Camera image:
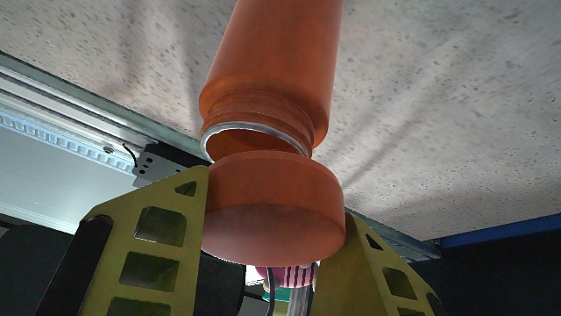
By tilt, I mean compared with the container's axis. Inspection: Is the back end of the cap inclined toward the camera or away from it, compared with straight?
The back end is inclined 7° toward the camera.
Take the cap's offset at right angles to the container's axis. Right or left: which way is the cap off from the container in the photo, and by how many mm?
Right, 9 mm
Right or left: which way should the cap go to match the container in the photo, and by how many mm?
Left, 9 mm
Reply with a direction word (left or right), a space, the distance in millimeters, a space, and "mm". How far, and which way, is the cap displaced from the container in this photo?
right 9 mm
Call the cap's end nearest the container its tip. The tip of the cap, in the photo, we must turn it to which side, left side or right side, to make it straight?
right
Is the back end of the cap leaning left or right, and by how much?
Right, 8°
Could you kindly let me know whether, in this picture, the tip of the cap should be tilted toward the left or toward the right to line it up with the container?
The tip should be tilted toward the right.
